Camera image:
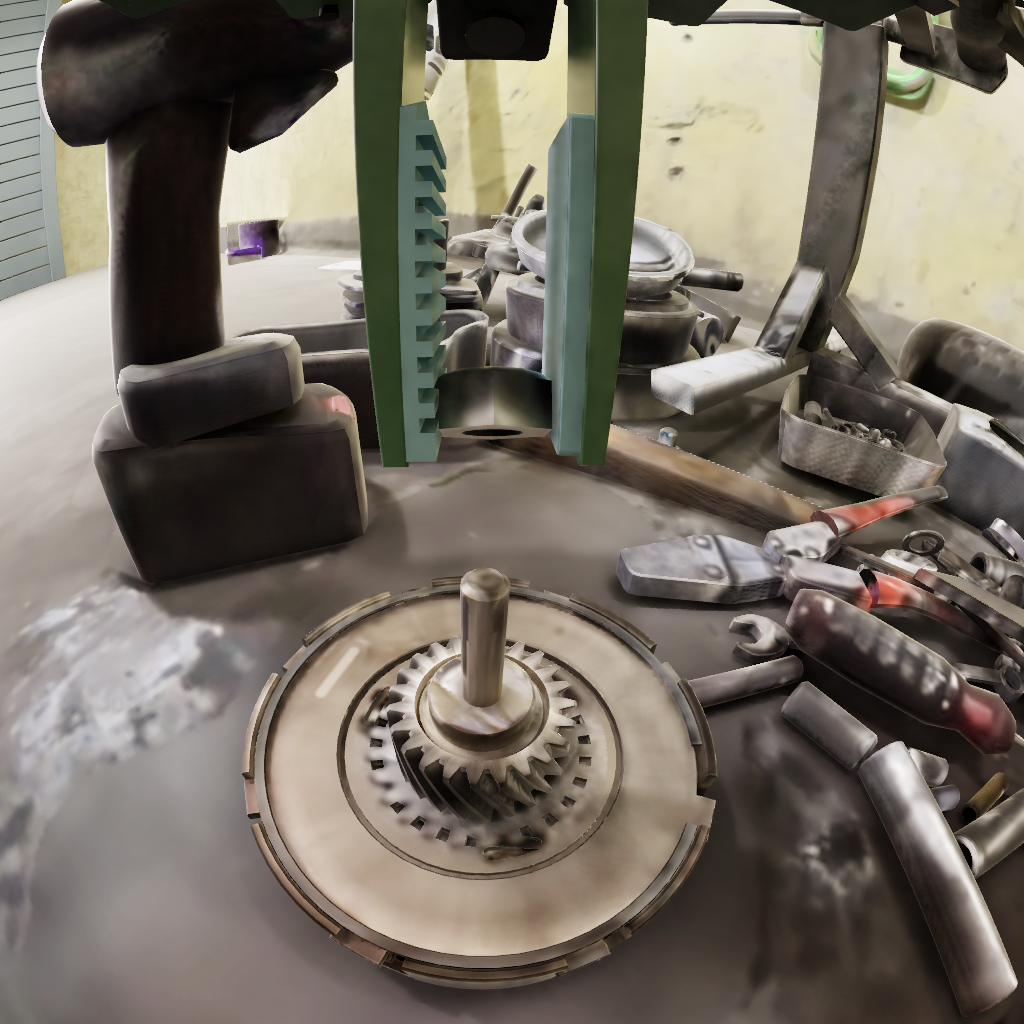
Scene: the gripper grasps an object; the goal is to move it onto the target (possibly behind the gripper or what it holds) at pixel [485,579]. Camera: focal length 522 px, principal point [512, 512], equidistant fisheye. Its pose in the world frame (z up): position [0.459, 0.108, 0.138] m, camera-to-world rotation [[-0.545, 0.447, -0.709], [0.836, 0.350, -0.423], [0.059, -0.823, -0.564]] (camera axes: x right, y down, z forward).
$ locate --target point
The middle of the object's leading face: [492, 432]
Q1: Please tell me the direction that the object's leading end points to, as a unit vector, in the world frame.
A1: [0.42, 0.34, -0.84]
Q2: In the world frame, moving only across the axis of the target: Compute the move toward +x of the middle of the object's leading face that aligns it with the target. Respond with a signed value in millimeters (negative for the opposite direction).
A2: +0.3
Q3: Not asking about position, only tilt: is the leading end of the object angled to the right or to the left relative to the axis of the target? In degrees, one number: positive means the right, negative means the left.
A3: +3
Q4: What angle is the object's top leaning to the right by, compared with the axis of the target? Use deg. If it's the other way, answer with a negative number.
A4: -3
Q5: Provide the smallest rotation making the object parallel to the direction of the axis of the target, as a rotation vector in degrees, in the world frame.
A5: [-21, 25, 0]
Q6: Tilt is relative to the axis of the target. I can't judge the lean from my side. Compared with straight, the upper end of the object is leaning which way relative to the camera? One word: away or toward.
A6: away
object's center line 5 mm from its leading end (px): [492, 400]
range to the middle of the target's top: 9.5 cm
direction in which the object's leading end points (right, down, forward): [0.01, 1.00, 0.04]
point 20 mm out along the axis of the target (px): [489, 485]
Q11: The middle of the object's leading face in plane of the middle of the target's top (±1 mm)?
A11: no
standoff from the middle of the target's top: 29.2 mm
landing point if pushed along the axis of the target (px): [486, 579]
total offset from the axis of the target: 0.3 mm
